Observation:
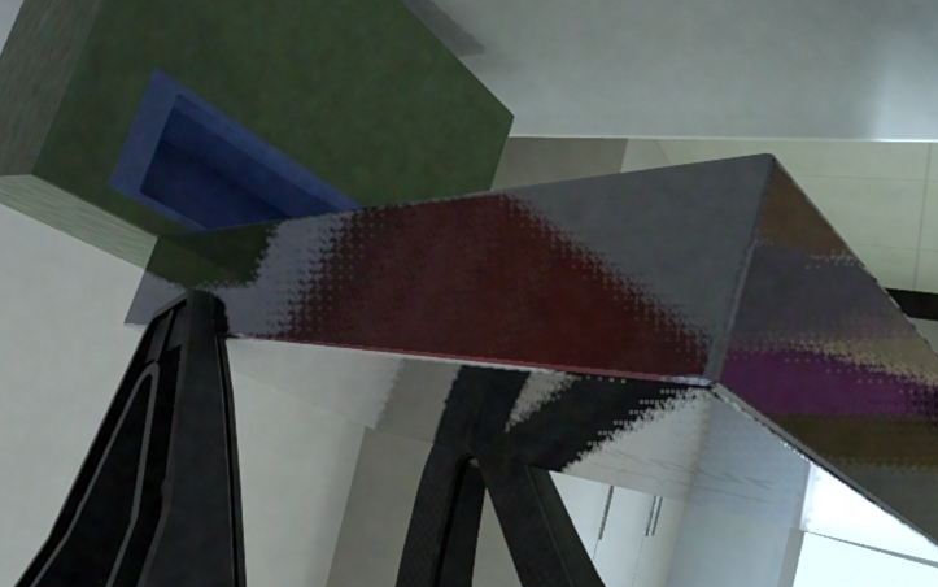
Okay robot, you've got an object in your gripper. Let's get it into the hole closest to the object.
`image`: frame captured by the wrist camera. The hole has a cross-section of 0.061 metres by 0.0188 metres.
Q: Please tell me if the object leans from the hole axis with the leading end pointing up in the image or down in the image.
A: down

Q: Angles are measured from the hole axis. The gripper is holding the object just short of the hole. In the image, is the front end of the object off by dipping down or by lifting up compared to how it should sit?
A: down

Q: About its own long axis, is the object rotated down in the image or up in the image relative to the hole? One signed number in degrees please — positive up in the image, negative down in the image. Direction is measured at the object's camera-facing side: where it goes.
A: 1.6

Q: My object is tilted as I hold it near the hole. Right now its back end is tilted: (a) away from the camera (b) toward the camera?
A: b

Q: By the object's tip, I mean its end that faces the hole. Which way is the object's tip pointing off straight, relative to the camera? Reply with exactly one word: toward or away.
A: away

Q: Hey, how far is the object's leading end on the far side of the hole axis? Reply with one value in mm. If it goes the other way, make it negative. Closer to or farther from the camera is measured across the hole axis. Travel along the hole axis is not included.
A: -5

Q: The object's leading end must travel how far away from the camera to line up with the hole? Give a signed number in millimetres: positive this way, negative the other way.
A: 5
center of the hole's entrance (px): [287, 218]
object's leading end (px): [279, 343]
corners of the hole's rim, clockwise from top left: [177, 92], [398, 239], [371, 316], [138, 191]
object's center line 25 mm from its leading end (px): [359, 352]
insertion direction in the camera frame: [-0.69, -0.14, 0.71]
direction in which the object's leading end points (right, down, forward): [-0.61, -0.06, 0.79]
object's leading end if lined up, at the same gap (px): [314, 219]
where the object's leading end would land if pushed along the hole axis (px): [253, 337]
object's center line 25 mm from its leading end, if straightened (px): [371, 363]
